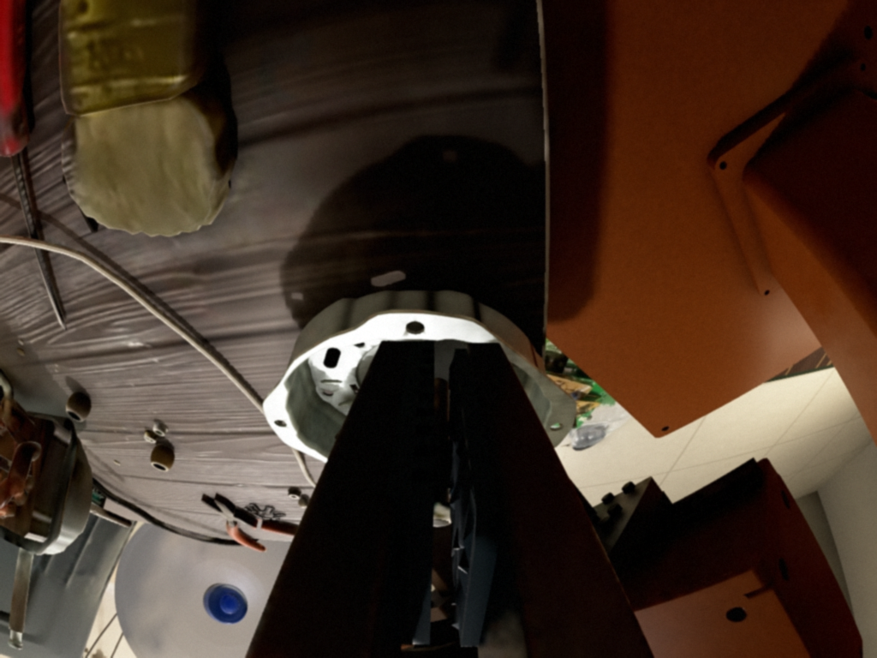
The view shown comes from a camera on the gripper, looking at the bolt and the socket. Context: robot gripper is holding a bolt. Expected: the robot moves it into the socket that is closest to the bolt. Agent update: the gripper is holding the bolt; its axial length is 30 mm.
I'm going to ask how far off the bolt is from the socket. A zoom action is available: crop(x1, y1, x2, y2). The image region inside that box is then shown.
crop(270, 240, 580, 550)
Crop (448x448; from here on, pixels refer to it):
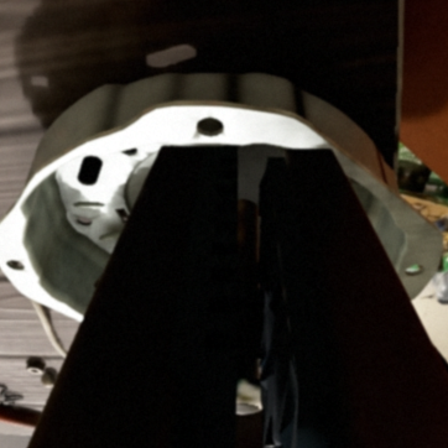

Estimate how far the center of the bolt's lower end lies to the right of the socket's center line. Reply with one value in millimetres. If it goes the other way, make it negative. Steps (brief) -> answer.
Leading end at [243, 205], socket at [210, 127]
Gap along the axis ≈ 17.4 mm
Pushed straight in, it lands at [242, 119]
Its miss has a component of 32.3 px right
Scale that way ≈ 6.12 px/mm
Offset = 32.3 / 6.12 = 5.3 mm
Final answer: 5.3

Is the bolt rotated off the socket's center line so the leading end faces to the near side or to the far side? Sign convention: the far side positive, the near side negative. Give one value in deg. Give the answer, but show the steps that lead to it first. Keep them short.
Leading end at [243, 205]
30 mm back along its center line: [241, 407]
If it were straight, that would be at [245, 407]
The difference has a component of 0.2 px to the far side
At about 2.58 px/mm, that's 0.2 / 2.58 = 0.1 mm
Its tail end leans asin(0.1 / 30) = 0° that way
Final answer: 0

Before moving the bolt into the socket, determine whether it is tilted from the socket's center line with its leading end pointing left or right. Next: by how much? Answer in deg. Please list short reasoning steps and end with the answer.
Leading end at [243, 205]
30 mm back along its center line: [241, 407]
If it were straight, that would be at [245, 407]
The difference has a component of 3.3 px left
At about 8.56 px/mm, that's 3.3 / 8.56 = 0.4 mm
Its tail end leans asin(0.4 / 30) = 1° that way, so its leading end points right
Final answer: 1° right

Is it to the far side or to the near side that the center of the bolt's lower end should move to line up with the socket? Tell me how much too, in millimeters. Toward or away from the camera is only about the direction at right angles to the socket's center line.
2.0 mm to the far side
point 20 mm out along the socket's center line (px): [206, 227]
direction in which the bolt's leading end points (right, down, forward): [0.01, -0.72, 0.69]
